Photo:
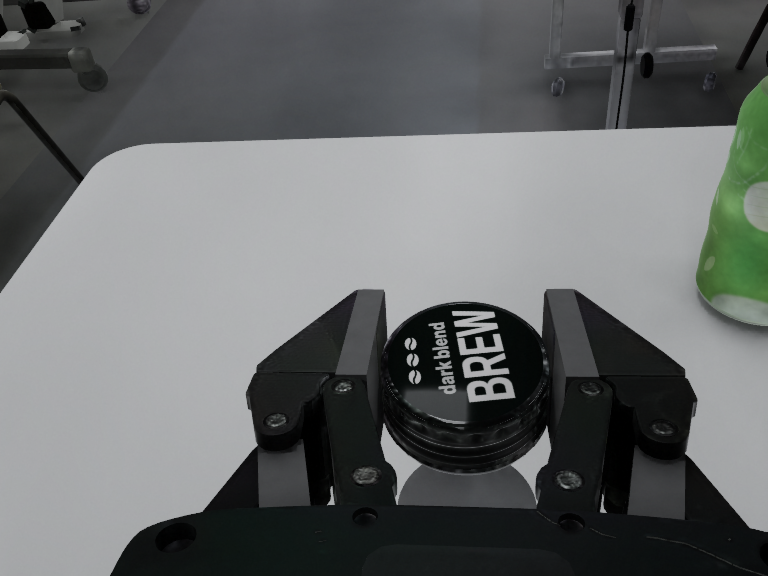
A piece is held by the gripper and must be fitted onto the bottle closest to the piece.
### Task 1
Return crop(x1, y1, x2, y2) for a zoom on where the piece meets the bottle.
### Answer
crop(340, 256, 660, 576)
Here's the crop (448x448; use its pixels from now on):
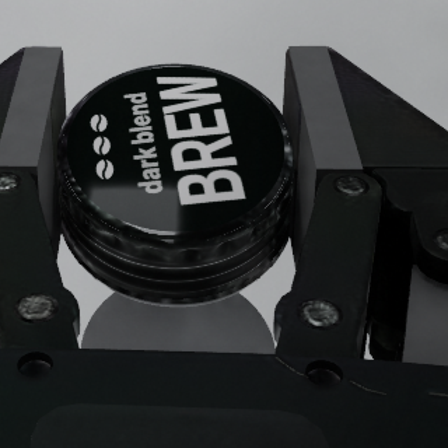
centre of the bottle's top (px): (177, 352)
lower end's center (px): (174, 212)
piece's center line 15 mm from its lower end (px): (173, 154)
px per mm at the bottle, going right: 5.8
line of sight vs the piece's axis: 37.2°
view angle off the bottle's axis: 32.8°
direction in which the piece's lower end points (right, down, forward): [0.08, 0.72, 0.69]
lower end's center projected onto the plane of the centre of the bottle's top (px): (177, 294)
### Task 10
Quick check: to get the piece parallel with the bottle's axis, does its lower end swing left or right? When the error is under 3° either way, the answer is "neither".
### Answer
neither
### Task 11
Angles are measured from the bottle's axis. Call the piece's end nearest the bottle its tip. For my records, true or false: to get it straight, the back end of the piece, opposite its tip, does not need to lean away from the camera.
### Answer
False
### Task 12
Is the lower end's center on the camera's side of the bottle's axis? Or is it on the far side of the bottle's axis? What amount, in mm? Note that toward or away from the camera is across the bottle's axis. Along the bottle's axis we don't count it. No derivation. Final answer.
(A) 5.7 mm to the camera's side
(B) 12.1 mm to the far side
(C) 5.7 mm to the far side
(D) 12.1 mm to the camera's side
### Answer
B
